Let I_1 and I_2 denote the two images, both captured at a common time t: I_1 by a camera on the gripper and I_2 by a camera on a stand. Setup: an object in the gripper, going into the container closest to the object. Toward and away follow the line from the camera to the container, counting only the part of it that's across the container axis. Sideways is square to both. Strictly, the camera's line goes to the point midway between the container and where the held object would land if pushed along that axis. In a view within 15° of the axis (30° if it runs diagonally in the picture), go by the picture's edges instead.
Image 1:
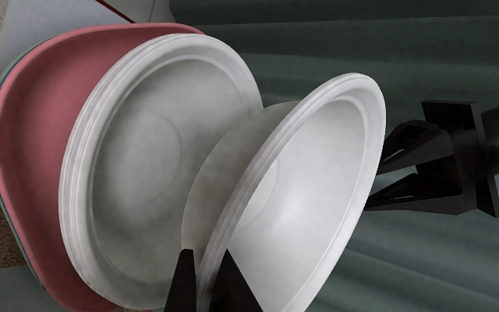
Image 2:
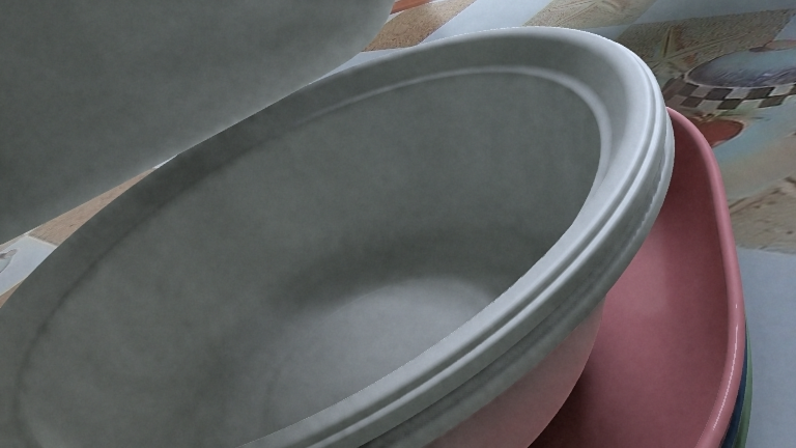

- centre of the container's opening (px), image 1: [205, 175]
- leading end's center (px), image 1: [245, 188]
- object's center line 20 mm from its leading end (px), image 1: [274, 206]
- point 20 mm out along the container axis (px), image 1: [237, 184]
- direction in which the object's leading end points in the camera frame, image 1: [-0.74, -0.36, 0.56]
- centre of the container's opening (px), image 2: [286, 197]
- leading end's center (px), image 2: [178, 150]
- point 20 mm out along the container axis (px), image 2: [233, 105]
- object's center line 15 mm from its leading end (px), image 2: [131, 72]
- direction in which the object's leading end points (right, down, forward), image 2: [0.45, 0.86, 0.24]
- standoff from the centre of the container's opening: 18.4 mm
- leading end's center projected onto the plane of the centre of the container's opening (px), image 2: [231, 235]
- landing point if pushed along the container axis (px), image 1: [217, 180]
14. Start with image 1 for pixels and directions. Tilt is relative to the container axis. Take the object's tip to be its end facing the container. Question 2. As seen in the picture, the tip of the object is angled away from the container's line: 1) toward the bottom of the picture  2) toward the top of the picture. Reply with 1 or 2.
2
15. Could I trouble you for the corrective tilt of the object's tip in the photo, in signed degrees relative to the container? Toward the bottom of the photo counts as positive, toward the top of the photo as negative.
+12.2°
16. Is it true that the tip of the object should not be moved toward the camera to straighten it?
No
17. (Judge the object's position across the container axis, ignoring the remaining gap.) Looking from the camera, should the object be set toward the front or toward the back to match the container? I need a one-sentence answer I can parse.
It should be set toward the front.
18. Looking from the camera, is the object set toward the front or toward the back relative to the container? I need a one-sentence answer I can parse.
It is set toward the back.
